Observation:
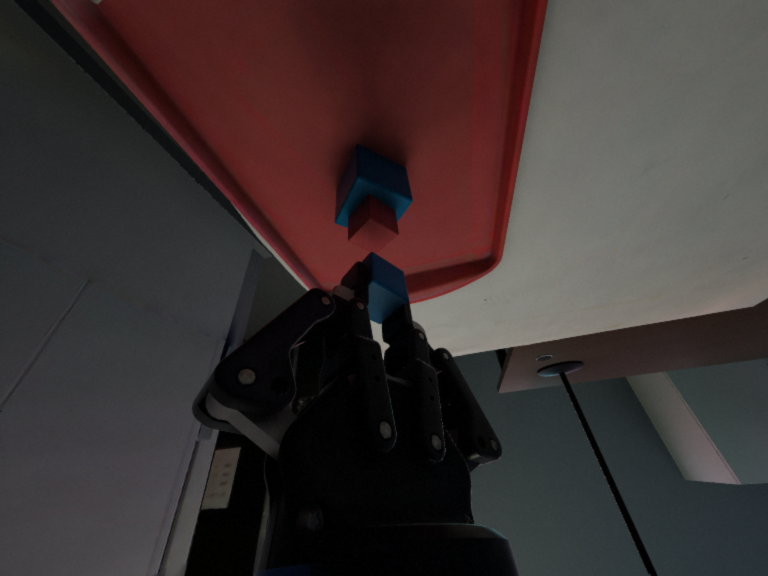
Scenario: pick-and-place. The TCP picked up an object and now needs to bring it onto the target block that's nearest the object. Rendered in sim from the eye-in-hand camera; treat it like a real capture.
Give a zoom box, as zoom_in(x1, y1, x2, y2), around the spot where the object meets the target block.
zoom_in(300, 220, 440, 360)
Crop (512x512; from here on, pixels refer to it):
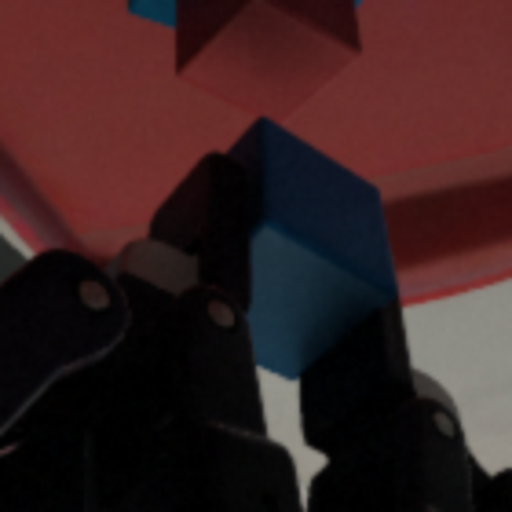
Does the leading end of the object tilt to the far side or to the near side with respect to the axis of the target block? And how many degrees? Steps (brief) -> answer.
If it were straight, the object would be seen about 52° from end-on
It's seen about 39° from end-on
Its back end leans 52 - 39 = 13° to the near side, so its leading end points to the far side
=> far side, 13 degrees
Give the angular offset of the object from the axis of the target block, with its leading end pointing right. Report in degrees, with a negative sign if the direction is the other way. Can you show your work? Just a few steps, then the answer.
Leading end at (275, 199)
20 mm back along its center line: (278, 271)
If it were straight, that would be at (280, 287)
The difference has a component of 0.9 px left
At about 5.64 px/mm, that's 0.9 / 5.64 = 0.2 mm
Its back end leans asin(0.2 / 20) = 1° that way, so its leading end points right
=> 1
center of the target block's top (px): (268, 66)
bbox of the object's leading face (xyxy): [168, 109, 382, 276]
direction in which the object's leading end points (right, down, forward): [-0.06, -0.67, 0.74]
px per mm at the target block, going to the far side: 3.4
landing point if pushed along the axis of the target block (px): (266, 68)
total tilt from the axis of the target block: 13 degrees
